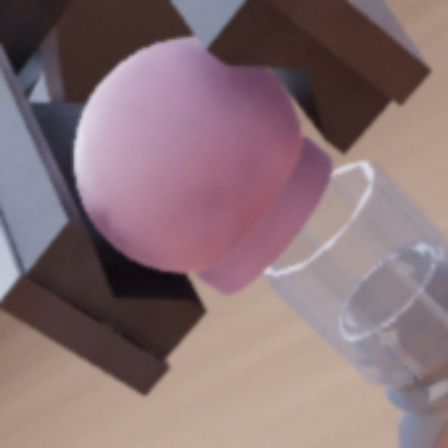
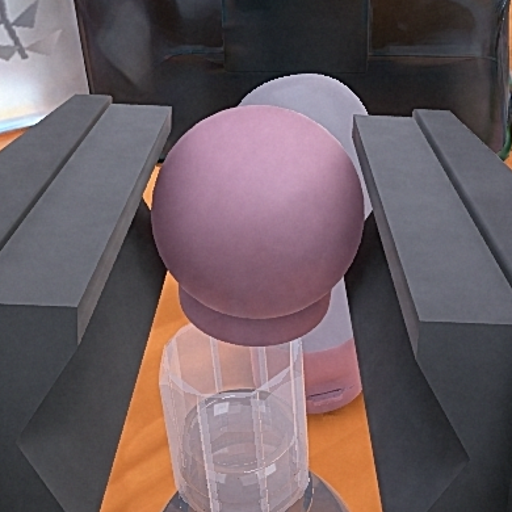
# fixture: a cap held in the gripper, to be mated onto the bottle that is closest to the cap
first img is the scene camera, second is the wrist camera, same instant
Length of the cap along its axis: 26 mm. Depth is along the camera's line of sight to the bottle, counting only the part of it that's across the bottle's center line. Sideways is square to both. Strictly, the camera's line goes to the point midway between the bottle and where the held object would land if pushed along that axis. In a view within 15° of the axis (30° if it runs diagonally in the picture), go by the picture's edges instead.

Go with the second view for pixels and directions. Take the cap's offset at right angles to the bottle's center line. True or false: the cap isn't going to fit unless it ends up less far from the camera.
True
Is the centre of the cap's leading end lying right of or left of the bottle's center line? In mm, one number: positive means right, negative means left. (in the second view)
3.7
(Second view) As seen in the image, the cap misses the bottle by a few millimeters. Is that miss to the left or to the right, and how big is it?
To the right, 3.7 mm
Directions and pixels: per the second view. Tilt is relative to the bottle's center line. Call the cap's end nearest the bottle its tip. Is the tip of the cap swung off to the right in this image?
No.
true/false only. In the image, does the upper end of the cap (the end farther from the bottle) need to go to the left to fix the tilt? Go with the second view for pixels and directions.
true
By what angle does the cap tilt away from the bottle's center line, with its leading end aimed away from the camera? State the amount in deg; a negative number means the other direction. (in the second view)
5.4
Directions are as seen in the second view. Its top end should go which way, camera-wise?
Away from the camera.
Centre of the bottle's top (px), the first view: [316, 218]
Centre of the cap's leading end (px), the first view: [275, 226]
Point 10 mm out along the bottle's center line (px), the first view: [259, 162]
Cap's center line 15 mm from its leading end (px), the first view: [174, 146]
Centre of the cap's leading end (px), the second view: [254, 293]
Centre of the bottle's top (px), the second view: [230, 351]
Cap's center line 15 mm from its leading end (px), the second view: [258, 197]
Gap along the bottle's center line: 4.9 mm
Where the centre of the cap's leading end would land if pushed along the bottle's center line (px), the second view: [257, 324]
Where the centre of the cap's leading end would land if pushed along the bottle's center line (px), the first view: [303, 254]
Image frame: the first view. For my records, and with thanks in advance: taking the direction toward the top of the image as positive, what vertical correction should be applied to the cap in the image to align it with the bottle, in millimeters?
+3.8 mm
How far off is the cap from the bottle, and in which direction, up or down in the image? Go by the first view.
3.8 mm down
